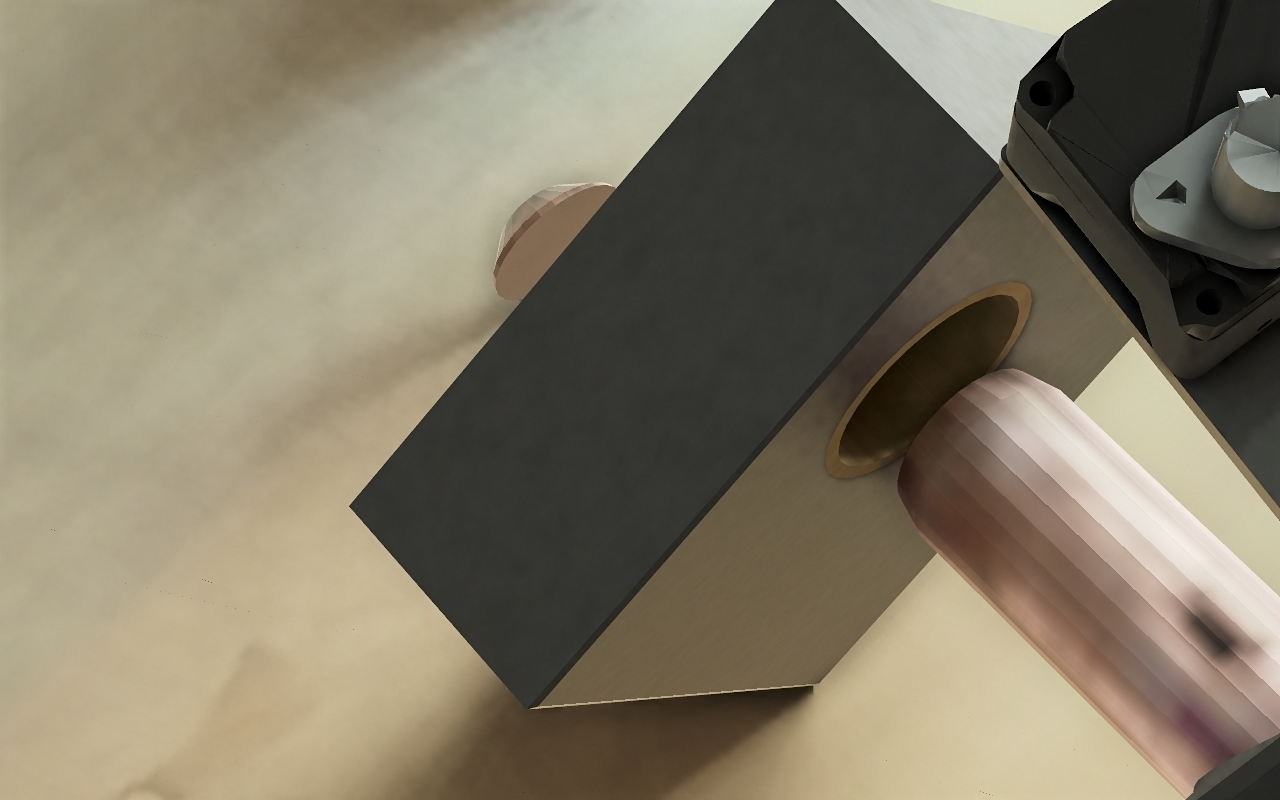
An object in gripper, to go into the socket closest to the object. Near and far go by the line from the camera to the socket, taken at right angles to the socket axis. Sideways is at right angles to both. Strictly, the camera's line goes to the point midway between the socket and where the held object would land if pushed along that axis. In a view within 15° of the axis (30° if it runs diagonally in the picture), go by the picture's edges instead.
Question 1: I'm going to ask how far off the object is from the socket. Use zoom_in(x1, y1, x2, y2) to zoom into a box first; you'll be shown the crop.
zoom_in(580, 40, 1280, 740)
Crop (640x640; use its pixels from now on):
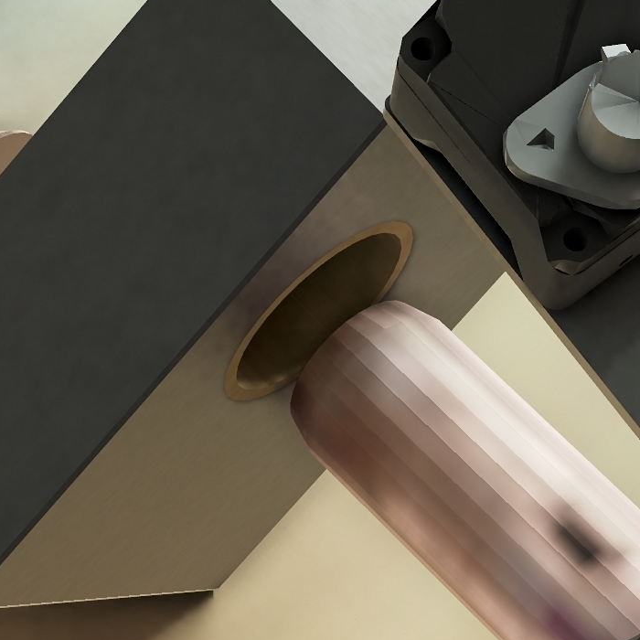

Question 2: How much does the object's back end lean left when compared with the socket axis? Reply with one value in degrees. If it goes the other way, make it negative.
-3

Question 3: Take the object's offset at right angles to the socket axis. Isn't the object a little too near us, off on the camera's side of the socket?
No

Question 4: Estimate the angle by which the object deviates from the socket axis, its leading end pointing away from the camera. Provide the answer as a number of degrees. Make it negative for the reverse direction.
9

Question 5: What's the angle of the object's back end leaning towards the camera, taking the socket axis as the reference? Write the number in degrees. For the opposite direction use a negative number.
9

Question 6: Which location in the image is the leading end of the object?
[350, 363]

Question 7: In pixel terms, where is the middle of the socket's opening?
[319, 312]

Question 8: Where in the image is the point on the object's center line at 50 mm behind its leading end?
[622, 620]

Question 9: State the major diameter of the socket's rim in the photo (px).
217 px

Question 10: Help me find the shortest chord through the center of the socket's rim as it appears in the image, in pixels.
67 px

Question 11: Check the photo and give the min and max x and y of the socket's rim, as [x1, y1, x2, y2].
[236, 232, 400, 389]

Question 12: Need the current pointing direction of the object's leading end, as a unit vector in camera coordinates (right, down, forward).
[-0.62, -0.62, 0.49]

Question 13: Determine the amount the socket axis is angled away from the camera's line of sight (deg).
72°

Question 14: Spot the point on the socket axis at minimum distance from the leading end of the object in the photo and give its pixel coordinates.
[328, 321]

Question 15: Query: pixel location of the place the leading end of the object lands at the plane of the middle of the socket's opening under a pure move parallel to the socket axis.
[341, 354]
